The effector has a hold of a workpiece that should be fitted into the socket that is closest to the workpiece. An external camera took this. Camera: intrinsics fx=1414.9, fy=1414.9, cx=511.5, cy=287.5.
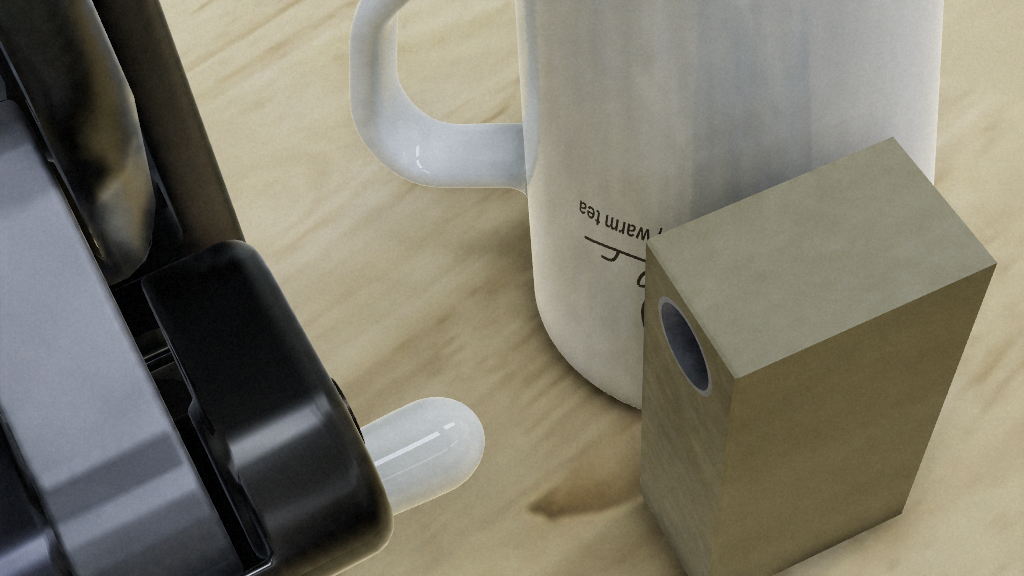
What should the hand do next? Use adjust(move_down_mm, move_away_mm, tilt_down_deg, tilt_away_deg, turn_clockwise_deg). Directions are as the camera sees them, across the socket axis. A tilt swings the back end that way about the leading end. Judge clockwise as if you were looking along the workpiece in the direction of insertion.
adjust(1.6, 1.8, -1, 4, 0)
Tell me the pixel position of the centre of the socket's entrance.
[684, 346]
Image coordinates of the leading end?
[480, 423]
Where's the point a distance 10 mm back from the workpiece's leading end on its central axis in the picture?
[416, 453]
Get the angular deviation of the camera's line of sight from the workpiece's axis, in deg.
78
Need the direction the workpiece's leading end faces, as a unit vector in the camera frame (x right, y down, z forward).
[0.89, -0.39, 0.26]
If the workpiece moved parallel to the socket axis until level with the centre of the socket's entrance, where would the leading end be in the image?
[683, 334]
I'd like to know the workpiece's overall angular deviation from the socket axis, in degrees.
4
